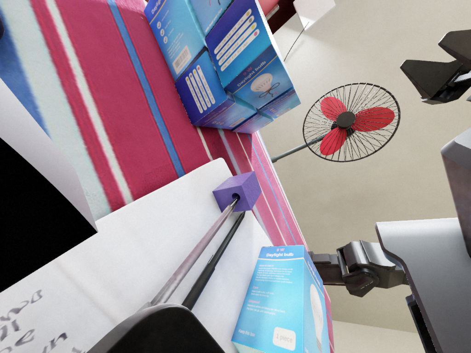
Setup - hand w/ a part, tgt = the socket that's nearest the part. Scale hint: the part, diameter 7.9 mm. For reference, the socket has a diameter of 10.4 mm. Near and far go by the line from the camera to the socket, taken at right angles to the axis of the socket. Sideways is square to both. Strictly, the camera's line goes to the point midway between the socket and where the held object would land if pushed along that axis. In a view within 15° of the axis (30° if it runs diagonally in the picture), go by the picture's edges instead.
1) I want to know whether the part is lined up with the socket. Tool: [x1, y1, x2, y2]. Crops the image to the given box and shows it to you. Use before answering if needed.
[180, 140, 280, 240]
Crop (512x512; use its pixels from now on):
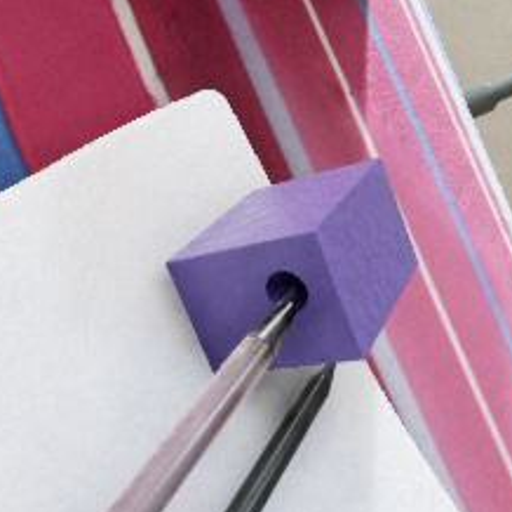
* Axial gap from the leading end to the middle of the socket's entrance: 1 mm
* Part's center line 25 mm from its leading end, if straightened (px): (240, 369)
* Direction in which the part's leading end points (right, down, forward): [0.42, -0.41, 0.81]
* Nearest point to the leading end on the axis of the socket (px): (285, 293)
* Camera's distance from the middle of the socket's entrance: 16.9 cm
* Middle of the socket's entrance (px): (286, 292)
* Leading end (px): (290, 306)
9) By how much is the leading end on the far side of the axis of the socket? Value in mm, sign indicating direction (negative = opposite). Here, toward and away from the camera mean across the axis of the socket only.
2
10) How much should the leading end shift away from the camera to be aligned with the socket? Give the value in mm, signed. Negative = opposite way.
-2
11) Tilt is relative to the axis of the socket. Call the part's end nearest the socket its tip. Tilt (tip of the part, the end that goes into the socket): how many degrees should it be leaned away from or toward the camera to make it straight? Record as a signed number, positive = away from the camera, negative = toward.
4°
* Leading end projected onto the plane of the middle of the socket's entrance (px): (292, 304)
